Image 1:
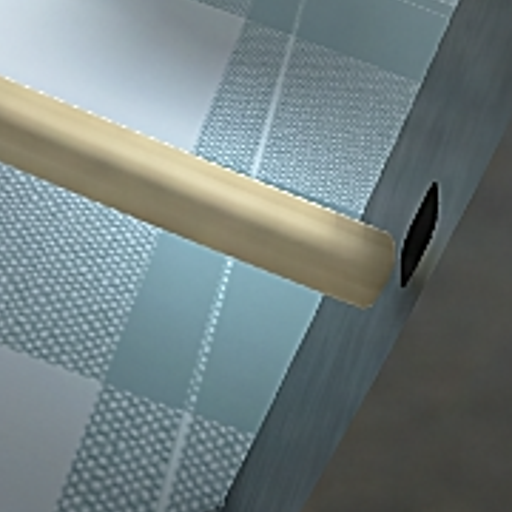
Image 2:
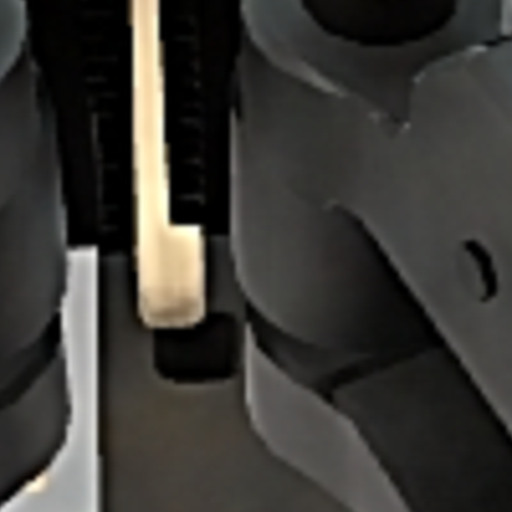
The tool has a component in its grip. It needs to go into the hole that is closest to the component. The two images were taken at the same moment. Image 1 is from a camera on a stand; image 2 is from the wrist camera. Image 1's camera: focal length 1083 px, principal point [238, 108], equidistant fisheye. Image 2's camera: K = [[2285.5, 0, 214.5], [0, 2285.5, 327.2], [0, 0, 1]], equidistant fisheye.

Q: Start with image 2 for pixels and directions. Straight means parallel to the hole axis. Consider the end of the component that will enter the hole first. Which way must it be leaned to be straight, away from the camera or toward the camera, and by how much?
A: Toward the camera, 3°
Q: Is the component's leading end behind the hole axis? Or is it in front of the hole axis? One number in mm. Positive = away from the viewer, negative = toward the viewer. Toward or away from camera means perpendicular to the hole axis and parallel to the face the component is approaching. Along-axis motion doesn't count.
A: 3
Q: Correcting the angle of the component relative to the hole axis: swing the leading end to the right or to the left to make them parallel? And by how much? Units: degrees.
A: left, 1°
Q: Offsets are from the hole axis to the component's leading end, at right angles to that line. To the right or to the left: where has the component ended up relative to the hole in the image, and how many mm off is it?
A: To the left, 2 mm
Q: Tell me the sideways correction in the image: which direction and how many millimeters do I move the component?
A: Right, 2 mm
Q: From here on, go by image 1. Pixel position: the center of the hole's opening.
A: [418, 234]
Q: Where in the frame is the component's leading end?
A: [382, 273]
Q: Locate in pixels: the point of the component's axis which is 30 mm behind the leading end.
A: [41, 135]
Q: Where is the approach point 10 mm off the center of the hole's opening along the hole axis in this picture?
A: [306, 194]
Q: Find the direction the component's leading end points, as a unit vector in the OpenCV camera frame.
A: [0.92, 0.38, 0.07]
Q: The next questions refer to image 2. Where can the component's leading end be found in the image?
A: [172, 304]
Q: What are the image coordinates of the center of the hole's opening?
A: [197, 346]
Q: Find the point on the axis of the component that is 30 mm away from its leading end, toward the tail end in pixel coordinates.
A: [161, 83]
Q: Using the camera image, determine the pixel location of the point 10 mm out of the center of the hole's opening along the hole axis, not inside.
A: [197, 274]
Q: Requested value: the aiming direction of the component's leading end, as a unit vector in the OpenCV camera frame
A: [0.01, 0.57, 0.82]
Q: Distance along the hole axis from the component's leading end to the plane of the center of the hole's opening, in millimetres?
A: 2 mm
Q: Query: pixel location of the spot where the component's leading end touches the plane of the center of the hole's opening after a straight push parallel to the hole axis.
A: [172, 317]
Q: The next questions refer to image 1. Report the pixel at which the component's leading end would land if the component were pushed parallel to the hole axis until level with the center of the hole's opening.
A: [403, 280]
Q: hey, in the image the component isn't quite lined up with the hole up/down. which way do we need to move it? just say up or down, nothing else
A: up
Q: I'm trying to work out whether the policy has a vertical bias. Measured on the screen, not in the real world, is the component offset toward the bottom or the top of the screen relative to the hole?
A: Bottom
